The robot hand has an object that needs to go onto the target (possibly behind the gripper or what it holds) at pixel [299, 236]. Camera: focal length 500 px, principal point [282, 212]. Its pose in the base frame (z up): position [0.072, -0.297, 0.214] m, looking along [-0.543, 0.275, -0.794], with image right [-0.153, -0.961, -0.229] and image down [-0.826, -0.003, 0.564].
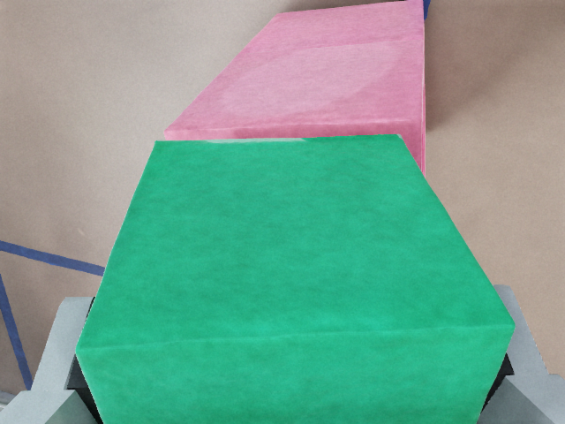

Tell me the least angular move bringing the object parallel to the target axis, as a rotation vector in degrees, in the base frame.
[-14, 1, 0]
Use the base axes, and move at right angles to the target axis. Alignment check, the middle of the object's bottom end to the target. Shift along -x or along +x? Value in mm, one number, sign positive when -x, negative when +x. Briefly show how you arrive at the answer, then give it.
Move right ≈ 3.4 mm, along [-0.40, -0.92, 0.00]
Move to the far side ≈ 7.2 mm, along [-0.92, 0.40, 0.00]
x: 3.4 × -0.4 + 7.2 × -0.92 = -8.0 mm
So: 8.0
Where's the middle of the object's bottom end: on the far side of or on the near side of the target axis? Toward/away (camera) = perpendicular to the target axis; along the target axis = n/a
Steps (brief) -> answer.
Leading end at [280, 245], target at [299, 236]
Gap along the axis ≈ 13.7 mm
Pushed straight on, it lands at [293, 209]
Its miss has a component of 23.3 px to the near side
Scale that way ≈ 3.25 px/mm
Offset = 23.3 / 3.25 = 7.2 mm
So: Near side
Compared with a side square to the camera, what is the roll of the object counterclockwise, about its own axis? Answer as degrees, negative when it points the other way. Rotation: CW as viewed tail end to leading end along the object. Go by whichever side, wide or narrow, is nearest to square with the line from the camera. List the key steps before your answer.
Across its leading end, its midline runs from [171, 247] to [388, 243]
Square to the camera, that would run from [171, 246] to [388, 243]
So it's rolled about 1° counterclockwise
So: 1
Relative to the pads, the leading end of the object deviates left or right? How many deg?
1° right
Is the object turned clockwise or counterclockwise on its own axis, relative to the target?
Clockwise
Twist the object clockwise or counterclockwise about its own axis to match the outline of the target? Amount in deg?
7° counterclockwise
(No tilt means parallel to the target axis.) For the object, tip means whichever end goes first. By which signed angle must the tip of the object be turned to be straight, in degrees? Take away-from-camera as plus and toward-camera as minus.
-5°
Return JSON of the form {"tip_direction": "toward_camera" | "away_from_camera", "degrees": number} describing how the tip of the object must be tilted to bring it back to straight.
{"tip_direction": "toward_camera", "degrees": 5}
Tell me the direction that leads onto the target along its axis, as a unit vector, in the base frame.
[0.00, 0.00, -1.00]
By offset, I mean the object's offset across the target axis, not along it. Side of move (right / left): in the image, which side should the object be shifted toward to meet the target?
Right
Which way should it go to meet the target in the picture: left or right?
Right
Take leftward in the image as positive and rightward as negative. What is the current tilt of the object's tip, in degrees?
13°
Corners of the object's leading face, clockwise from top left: [152, 139], [402, 134], [377, 326], [186, 330]
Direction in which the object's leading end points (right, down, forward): [-0.01, -0.56, 0.83]
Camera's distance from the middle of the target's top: 12.4 cm
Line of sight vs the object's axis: 38°
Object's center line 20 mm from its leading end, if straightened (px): [254, 312]
